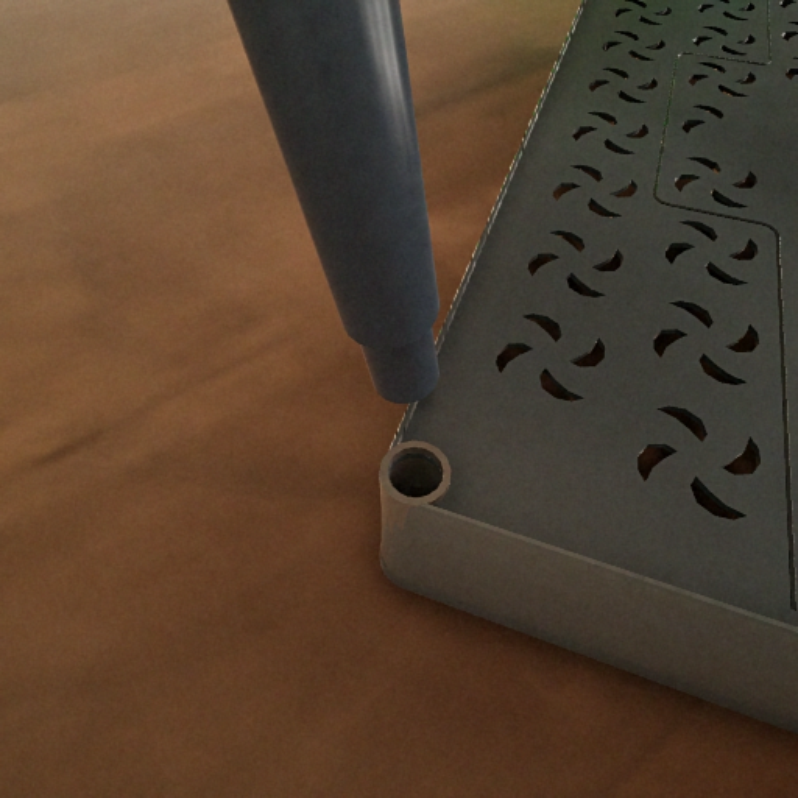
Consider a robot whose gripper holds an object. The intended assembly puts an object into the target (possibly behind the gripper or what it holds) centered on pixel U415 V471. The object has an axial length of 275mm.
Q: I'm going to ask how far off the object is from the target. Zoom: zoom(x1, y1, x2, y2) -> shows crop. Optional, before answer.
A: zoom(240, 140, 730, 630)
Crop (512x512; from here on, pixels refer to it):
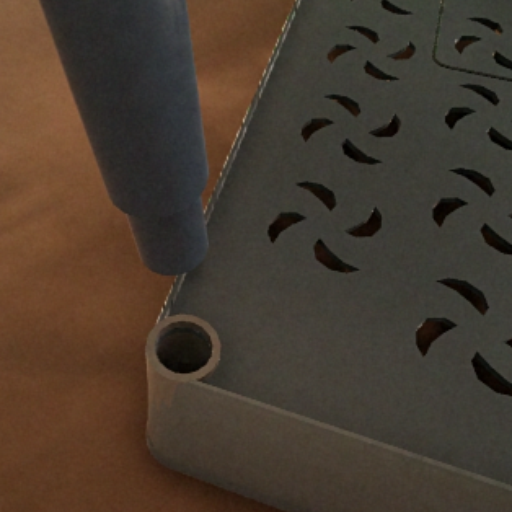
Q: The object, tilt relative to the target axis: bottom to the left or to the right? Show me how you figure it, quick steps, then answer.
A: Bottom at (173, 246)
30 mm back along its center line: (142, 117)
If it were straight, that would be at (175, 112)
The difference has a component of 32.9 px to the left
At about 7.34 px/mm, that's 32.9 / 7.34 = 4.5 mm
Its rear end leans asin(4.5 / 30) = 9° that way, so its bottom points to the right
So: Right
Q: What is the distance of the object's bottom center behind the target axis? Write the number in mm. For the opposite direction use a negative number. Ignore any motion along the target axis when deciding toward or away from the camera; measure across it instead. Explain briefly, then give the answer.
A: Bottom at (173, 246), target at (183, 346)
Gap along the axis ≈ 32.3 mm
Pushed straight in, it lands at (172, 334)
Its miss has a component of 12.2 px away from the viewer
Scale that way ≈ 3.98 px/mm
Offset = 12.2 / 3.98 = 3.1 mm
So: 3.1
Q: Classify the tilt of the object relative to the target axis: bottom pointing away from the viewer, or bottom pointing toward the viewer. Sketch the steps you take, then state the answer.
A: Bottom at (173, 246)
30 mm back along its center line: (142, 117)
If it were straight, that would be at (175, 112)
The difference has a component of 3.9 px toward the viewer
At about 4.89 px/mm, that's 3.9 / 4.89 = 0.8 mm
Its rear end leans asin(0.8 / 30) = 2° that way, so its bottom points away from the viewer
So: Away
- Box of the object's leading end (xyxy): [139, 219, 208, 275]
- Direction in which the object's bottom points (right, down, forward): [0.15, 0.55, 0.82]
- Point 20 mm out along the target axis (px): (185, 298)
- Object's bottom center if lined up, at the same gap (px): (187, 260)
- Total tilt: 9 degrees
